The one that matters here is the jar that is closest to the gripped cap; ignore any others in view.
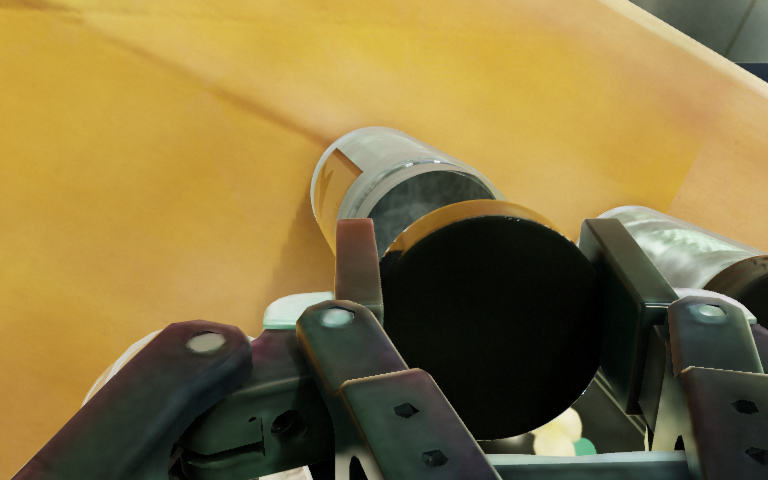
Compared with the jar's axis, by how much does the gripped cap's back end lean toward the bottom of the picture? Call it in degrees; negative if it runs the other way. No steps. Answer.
3

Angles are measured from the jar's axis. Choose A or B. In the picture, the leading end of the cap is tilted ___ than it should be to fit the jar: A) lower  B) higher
B

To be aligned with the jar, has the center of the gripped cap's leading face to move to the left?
Yes

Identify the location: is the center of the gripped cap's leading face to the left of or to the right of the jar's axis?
Right

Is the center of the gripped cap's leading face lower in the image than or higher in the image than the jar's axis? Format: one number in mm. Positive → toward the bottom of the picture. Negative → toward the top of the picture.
4

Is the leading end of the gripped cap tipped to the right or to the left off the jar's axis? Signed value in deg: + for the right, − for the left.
8

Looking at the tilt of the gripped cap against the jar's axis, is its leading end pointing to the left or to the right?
Right

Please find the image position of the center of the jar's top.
(433, 247)

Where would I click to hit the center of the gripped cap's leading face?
(479, 308)

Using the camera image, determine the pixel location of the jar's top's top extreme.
(434, 169)

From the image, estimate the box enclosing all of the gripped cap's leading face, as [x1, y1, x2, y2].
[367, 199, 590, 410]

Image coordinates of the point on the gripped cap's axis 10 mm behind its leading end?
(487, 327)

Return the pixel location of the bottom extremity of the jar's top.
(432, 322)

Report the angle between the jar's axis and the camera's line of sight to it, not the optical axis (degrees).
19

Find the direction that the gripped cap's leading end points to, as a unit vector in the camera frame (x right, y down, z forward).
[-0.05, -0.28, 0.96]

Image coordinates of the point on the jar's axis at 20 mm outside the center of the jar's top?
(455, 269)

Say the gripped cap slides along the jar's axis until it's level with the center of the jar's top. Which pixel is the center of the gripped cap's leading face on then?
(437, 265)
